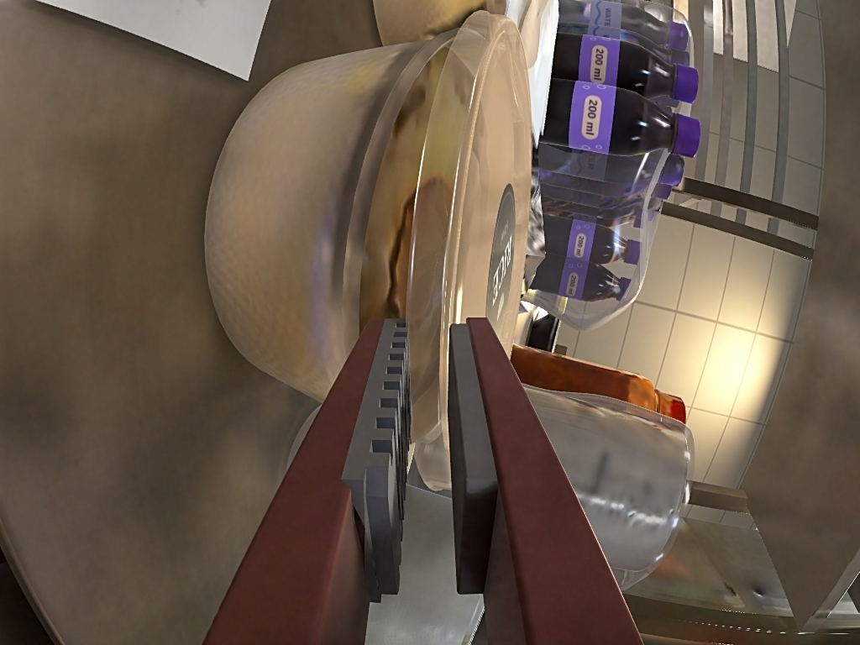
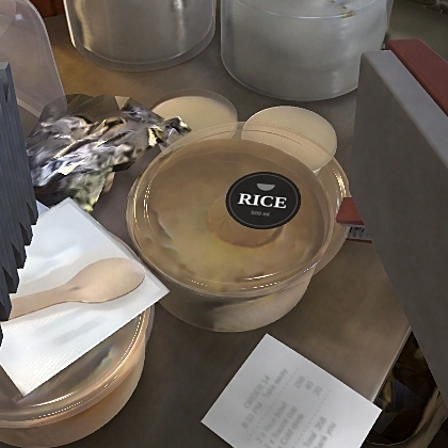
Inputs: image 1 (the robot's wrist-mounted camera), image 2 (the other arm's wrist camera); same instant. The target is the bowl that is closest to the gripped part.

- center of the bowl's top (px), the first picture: (465, 244)
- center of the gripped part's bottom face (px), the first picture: (488, 253)
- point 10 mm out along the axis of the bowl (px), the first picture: (493, 249)
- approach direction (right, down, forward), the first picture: [-0.92, -0.23, 0.32]
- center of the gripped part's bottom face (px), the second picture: (240, 201)
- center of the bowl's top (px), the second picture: (228, 207)
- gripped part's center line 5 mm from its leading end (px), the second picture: (239, 196)
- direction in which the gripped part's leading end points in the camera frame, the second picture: [0.12, 0.69, 0.72]
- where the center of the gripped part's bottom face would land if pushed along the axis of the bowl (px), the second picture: (239, 211)
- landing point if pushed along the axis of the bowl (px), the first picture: (457, 247)
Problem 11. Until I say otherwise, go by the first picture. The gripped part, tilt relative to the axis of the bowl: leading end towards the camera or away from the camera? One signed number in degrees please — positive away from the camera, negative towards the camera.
-3.6
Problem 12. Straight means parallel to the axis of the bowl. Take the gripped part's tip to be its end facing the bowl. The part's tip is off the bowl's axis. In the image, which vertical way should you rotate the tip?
Up
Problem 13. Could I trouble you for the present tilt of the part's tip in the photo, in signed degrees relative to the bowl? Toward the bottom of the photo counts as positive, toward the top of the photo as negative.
+4.7°
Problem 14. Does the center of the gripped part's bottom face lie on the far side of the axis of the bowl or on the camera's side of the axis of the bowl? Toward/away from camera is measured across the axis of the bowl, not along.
camera's side
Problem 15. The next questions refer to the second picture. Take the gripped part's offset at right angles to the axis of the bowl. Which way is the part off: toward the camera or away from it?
Toward the camera, 3.2 mm.
